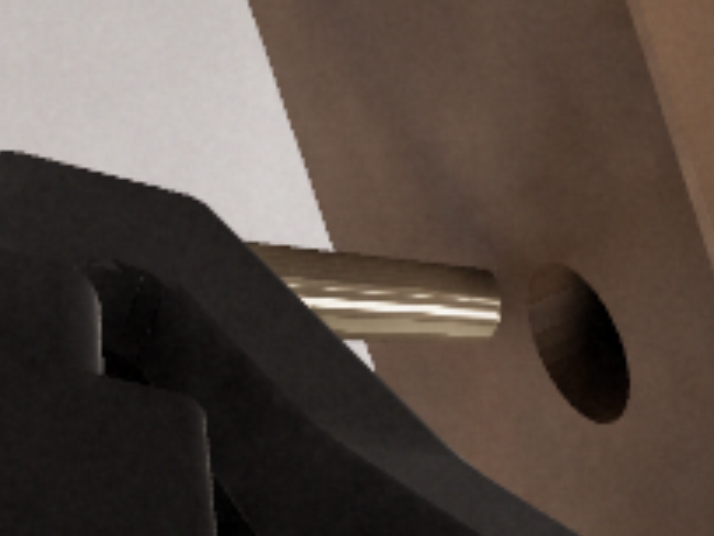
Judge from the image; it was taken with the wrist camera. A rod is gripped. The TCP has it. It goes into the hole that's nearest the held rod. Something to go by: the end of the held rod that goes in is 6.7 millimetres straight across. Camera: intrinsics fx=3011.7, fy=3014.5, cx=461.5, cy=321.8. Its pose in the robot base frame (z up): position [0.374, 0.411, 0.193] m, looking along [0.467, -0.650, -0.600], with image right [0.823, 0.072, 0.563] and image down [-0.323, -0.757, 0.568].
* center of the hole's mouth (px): x=577, y=343
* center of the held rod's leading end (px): x=484, y=306
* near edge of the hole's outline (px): x=616, y=327
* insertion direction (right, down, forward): [0.83, -0.35, 0.44]
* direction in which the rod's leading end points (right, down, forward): [0.88, 0.06, 0.48]
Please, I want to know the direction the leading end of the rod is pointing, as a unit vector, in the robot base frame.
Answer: [0.92, -0.29, 0.24]
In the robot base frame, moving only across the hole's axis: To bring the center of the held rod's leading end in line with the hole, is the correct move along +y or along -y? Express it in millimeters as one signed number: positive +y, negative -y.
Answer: 2
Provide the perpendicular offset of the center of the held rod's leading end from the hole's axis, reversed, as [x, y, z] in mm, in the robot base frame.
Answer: [-0.1, 1.7, 7.6]
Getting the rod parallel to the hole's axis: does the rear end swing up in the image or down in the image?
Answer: down
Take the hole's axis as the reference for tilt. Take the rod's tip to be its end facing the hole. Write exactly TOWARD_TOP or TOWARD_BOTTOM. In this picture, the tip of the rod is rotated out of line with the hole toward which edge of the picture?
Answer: TOWARD_BOTTOM
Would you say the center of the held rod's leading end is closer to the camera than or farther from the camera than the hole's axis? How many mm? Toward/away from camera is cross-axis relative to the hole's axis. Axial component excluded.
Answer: farther, 6 mm
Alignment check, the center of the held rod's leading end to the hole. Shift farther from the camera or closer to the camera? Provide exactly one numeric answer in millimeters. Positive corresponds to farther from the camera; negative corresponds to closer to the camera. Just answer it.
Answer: -6
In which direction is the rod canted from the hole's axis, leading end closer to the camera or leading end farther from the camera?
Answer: farther
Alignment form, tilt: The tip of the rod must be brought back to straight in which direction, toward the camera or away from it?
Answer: The tip must be brought back 6° toward the camera.
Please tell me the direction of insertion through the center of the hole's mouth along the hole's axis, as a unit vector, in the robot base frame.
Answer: [1.00, 0.04, 0.00]
